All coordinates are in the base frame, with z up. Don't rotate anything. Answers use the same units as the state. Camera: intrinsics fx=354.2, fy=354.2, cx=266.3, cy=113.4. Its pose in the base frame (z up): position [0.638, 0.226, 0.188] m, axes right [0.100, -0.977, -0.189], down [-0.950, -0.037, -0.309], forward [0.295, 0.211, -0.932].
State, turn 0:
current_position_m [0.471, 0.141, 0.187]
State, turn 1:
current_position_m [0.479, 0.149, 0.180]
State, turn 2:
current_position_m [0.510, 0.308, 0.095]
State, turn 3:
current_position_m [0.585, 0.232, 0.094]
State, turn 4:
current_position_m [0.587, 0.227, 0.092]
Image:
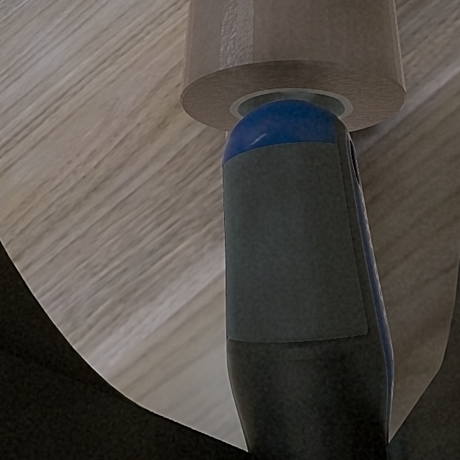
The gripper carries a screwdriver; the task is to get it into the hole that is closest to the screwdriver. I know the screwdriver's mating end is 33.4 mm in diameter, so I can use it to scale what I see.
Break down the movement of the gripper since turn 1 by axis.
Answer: [0.108, 0.078, -0.088]
